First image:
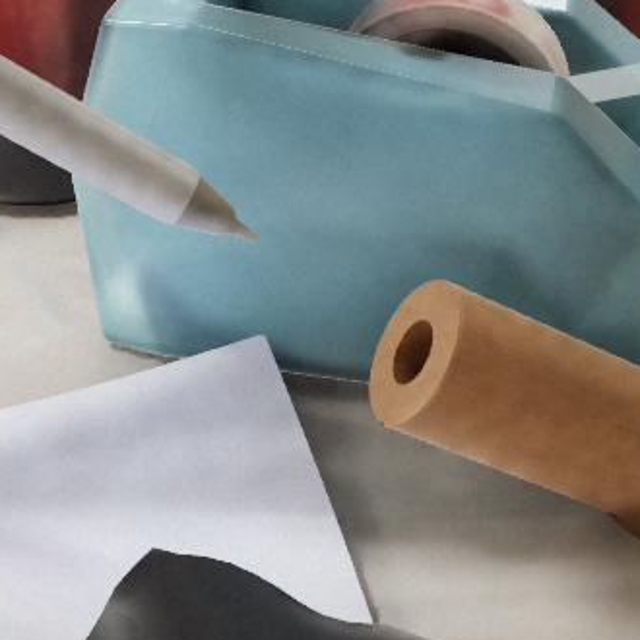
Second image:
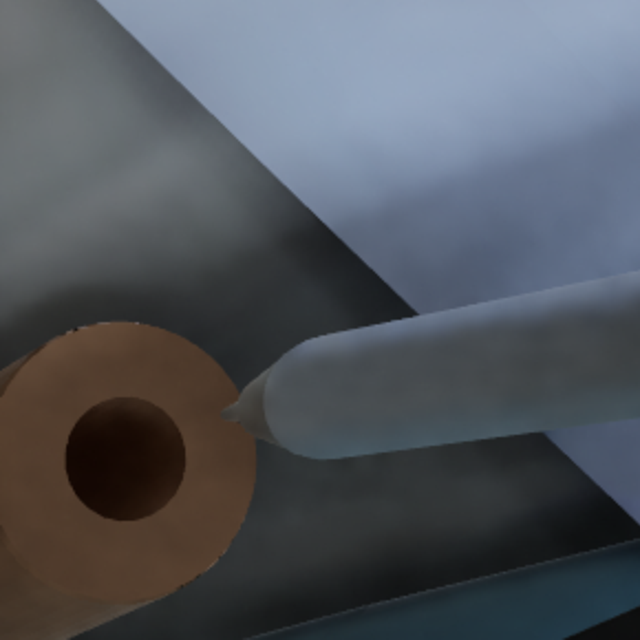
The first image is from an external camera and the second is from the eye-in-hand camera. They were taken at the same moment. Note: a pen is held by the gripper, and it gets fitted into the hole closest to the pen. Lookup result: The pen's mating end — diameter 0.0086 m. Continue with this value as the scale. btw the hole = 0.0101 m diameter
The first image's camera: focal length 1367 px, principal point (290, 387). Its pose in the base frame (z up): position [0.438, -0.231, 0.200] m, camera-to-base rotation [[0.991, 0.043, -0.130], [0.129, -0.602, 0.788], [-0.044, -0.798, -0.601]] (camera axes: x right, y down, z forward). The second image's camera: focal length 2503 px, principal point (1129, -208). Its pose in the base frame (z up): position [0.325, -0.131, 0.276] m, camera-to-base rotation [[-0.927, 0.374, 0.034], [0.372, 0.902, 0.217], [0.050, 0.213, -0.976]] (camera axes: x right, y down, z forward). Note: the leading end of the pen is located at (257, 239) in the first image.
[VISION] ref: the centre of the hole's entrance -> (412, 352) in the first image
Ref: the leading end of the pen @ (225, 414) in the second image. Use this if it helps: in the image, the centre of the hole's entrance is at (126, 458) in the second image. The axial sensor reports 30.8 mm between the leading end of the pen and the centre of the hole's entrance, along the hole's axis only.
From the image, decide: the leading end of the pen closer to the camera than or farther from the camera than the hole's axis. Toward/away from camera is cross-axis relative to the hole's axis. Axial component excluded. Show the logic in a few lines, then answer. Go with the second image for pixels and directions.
The second image: leading end at (225, 414), hole at (126, 458)
The first image: leading end at (257, 239), hole at (412, 352)
Let g be the gap along the axis, d the offset away from the second image's camera, and s the offset downward in the second image
s ≈ 0.5 mm
In the second image it looks 7.0 mm out along the axis: 0.45 g + 0.89 d = 7.0
In the first image it looks 24.8 mm out along the axis: 0.88 g + 0.33 d + 0.33 s = 24.8
Solving: g = 30.9 mm, d = -7.8 mm
=> Closer
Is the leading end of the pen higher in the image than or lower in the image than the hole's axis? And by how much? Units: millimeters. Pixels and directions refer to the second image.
Lower, 0.5 mm
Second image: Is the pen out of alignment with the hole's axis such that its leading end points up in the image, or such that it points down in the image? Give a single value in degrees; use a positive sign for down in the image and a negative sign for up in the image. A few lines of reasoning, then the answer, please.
Leading end at (225, 414)
30 mm back along its center line: (482, 372)
If it were straight, that would be at (443, 301)
The difference has a component of 81.0 px down in the image
At about 15.46 px/mm, that's 81.0 / 15.46 = 5.2 mm
Its tail end leans asin(5.2 / 30) = 10° that way, so its leading end points up in the image
=> -10
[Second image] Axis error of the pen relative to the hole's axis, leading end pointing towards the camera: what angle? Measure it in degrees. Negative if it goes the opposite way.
+1
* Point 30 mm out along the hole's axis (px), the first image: (233, 278)
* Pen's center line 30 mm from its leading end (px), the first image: (55, 125)
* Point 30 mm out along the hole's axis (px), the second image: (305, 364)
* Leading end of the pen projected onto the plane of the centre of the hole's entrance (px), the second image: (42, 509)
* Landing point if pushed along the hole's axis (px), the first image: (444, 320)
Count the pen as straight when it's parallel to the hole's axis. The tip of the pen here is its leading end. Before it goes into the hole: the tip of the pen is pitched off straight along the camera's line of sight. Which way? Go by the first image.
Toward the lens
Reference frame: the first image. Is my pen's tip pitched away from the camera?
No.
